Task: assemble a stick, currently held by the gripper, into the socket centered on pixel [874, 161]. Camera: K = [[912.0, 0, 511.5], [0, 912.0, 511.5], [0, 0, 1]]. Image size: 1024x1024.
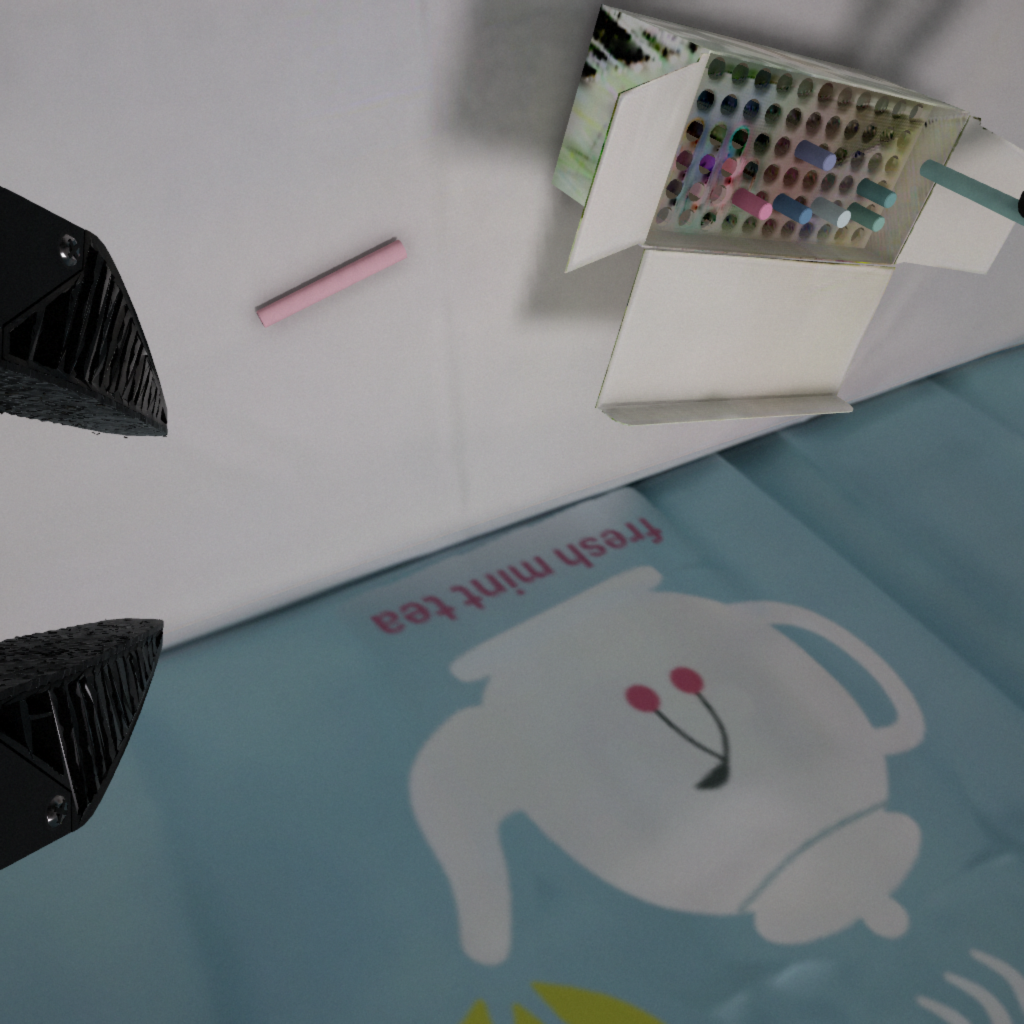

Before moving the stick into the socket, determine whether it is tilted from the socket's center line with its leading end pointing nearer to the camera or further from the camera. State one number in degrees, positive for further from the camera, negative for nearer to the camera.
0
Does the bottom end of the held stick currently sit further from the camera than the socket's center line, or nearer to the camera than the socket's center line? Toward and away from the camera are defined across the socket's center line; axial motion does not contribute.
further
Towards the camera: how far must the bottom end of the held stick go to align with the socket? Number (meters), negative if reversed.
+0.0024
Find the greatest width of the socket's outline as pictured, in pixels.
20 px
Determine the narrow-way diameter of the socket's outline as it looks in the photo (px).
11 px
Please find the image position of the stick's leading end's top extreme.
[930, 159]
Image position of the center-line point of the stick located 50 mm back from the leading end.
[1012, 208]
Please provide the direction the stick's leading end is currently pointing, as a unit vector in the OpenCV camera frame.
[-0.47, -0.60, 0.64]
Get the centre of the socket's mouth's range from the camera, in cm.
51.7 cm
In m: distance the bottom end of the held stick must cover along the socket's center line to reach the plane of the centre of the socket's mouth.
0.0257 m
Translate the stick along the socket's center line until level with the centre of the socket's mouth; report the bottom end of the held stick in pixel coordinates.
[885, 149]
